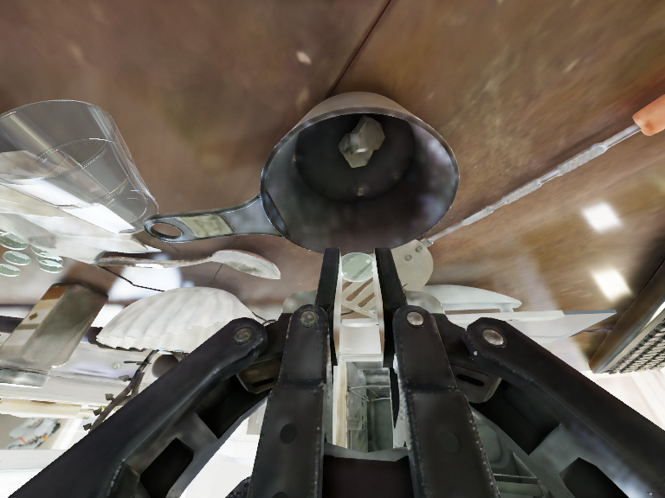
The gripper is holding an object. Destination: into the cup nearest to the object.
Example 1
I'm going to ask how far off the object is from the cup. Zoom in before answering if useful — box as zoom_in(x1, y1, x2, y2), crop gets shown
zoom_in(150, 90, 520, 460)
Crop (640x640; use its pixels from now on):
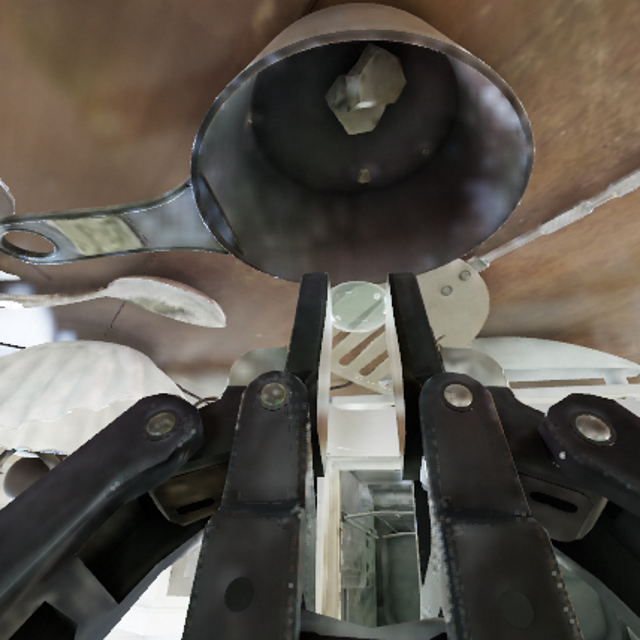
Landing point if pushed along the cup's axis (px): (356, 240)
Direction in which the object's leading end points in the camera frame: [0.04, -0.81, 0.58]

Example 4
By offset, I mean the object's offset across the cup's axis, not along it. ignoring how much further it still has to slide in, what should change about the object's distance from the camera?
make it closer

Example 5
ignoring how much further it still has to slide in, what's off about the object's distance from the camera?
it's too far
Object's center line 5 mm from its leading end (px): (357, 312)
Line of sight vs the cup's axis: 43°
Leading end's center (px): (356, 296)

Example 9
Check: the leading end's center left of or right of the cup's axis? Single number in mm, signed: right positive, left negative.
-0.1
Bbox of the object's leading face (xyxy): [323, 277, 390, 313]
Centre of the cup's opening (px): (356, 201)

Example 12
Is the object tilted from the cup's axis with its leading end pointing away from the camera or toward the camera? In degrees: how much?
Toward, 1°
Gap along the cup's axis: 20.5 mm
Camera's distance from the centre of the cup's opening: 11.4 cm
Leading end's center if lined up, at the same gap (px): (356, 259)
